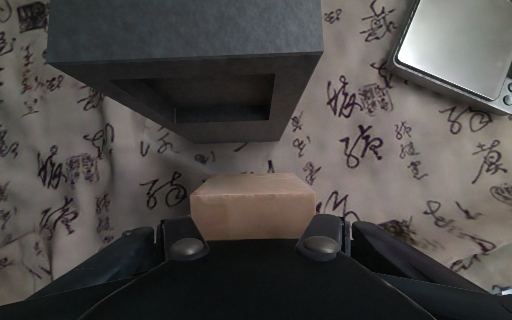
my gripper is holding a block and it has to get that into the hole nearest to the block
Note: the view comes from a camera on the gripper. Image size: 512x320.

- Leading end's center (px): (252, 181)
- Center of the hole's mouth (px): (210, 105)
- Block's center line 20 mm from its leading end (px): (253, 213)
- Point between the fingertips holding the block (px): (253, 220)
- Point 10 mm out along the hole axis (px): (210, 125)
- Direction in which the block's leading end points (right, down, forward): [-0.02, -0.99, -0.10]
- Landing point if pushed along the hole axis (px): (251, 118)
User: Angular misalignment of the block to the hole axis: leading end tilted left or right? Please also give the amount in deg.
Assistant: 0°
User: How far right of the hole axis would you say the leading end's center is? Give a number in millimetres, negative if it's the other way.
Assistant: 22
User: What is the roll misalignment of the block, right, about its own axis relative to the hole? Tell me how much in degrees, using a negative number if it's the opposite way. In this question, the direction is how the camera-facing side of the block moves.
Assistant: 2
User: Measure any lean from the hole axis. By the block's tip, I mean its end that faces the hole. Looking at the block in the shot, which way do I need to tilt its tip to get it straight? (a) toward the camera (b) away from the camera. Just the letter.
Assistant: b
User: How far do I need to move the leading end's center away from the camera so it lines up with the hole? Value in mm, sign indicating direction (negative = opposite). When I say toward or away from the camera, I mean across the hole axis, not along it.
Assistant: -23
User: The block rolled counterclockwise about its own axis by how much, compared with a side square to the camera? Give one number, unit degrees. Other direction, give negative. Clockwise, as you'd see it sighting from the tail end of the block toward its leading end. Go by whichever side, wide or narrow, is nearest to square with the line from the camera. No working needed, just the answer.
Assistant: 0
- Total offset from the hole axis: 32 mm
